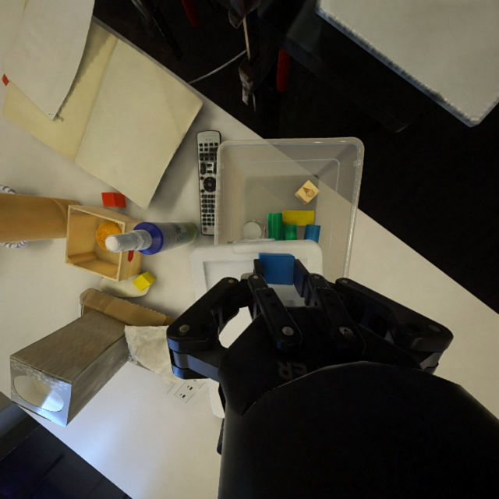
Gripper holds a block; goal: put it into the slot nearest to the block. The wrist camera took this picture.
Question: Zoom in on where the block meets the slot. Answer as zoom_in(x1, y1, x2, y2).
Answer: zoom_in(220, 240, 320, 340)
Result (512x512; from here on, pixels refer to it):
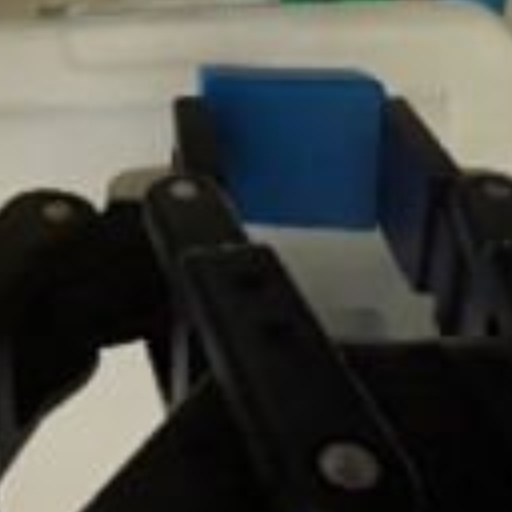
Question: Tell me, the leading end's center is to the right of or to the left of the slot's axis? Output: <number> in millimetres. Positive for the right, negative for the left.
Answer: -7
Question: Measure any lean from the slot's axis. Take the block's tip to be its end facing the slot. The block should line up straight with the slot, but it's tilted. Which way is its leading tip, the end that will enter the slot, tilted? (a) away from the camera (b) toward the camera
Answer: b
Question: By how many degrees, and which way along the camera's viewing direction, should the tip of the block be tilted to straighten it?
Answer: 2.3° away from the camera
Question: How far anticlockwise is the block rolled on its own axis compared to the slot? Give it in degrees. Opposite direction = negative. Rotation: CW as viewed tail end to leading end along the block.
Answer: -8.3
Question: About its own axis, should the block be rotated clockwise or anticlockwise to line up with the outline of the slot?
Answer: anticlockwise
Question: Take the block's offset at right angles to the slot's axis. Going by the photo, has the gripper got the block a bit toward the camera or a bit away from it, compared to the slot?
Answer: A bit away from the camera, 5 mm.
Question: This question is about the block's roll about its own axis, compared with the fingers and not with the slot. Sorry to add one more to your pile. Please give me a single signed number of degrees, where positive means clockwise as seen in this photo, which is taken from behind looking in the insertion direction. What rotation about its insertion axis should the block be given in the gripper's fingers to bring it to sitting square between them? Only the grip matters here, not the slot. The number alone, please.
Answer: -7.2
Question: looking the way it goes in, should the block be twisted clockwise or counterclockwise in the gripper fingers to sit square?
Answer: counterclockwise
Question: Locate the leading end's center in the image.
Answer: [279, 214]
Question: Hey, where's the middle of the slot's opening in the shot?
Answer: [308, 329]
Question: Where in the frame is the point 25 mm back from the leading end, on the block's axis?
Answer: [284, 95]
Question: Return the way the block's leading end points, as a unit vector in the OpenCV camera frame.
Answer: [-0.02, 0.99, 0.14]
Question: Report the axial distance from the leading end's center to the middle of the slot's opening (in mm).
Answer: 22 mm
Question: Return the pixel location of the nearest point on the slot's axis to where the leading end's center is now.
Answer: [313, 226]
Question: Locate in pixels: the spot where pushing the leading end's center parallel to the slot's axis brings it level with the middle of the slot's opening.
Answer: [275, 313]
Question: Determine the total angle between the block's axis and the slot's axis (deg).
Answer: 2.3°
